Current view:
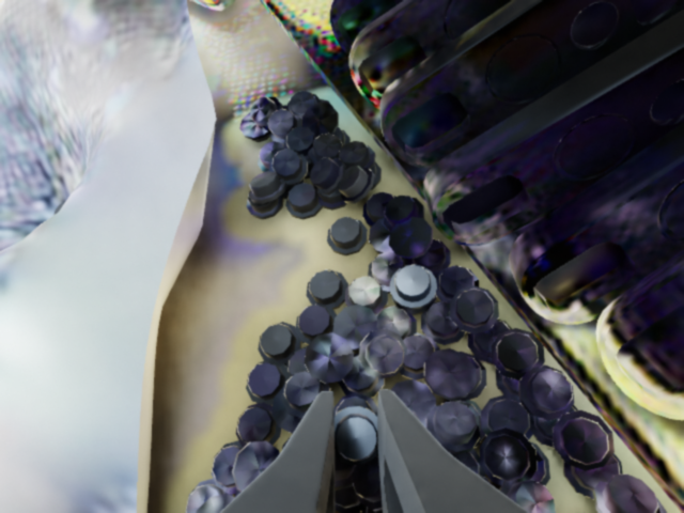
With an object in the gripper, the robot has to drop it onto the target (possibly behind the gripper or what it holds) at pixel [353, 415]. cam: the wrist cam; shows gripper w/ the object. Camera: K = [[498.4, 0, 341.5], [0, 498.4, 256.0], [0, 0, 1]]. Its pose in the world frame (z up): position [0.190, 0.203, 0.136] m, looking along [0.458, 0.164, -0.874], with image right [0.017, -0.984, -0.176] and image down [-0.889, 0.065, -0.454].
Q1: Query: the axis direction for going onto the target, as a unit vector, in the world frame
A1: [0.00, 0.00, -1.00]
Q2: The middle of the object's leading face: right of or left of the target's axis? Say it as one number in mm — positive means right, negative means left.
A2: 1.6
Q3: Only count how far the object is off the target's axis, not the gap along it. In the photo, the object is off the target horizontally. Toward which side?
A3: The right side
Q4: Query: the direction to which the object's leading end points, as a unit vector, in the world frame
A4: [0.29, 0.19, -0.94]
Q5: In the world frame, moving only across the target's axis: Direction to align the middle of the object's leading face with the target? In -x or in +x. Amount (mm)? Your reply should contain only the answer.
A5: +x, 5.7 mm
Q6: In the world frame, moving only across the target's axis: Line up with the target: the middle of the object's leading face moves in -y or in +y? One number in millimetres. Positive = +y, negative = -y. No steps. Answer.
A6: 1.7
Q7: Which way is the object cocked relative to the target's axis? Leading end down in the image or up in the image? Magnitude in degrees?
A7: Up, 17.2°
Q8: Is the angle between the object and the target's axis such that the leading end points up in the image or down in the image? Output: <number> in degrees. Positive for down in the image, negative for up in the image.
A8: -17.2
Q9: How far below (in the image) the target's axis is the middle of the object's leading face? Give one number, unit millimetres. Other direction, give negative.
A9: 5.7
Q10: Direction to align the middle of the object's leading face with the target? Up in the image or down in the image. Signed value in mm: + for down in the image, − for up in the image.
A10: -5.7
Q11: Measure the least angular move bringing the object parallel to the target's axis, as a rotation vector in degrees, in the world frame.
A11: [-11, 17, 0]
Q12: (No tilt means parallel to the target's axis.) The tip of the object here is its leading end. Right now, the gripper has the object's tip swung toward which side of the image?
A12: Left
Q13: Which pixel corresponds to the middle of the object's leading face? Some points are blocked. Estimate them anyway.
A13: (355, 434)
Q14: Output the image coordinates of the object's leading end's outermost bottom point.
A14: (355, 464)
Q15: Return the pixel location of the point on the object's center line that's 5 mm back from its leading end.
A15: (356, 438)
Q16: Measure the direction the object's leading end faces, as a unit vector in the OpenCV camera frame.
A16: [-0.01, 0.18, 0.98]
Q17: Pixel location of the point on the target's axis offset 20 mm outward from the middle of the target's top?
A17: (339, 399)
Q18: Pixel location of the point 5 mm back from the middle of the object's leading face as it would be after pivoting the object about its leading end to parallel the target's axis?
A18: (352, 431)
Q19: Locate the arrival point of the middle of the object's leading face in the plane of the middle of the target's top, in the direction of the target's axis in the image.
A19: (360, 438)
